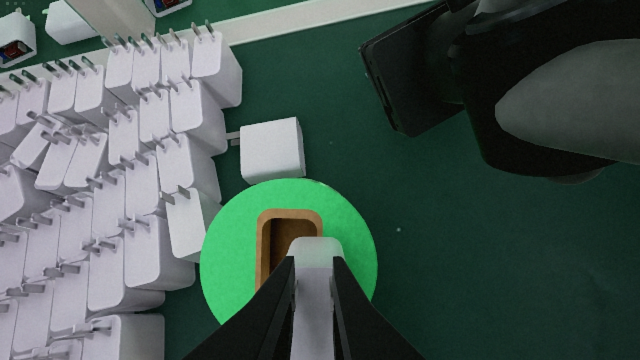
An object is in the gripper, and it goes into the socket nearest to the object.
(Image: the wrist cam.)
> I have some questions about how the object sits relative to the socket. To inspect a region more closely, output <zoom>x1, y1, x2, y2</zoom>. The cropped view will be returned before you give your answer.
<zoom>210, 140, 430, 360</zoom>
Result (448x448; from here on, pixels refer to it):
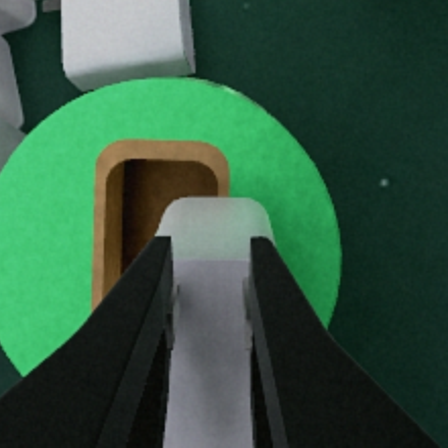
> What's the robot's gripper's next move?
Shift the object 16 mm left and 4 mm closer to the camera. Then slide it straight in.
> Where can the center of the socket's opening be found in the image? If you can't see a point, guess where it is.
[159, 260]
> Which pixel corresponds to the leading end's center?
[215, 296]
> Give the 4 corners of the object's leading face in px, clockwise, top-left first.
[162, 196], [269, 197], [267, 394], [162, 393]
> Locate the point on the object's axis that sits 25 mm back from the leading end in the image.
[213, 337]
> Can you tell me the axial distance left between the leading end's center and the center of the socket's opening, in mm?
9
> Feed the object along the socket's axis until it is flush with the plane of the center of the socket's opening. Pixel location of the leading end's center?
[215, 285]
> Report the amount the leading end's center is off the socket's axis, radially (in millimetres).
16
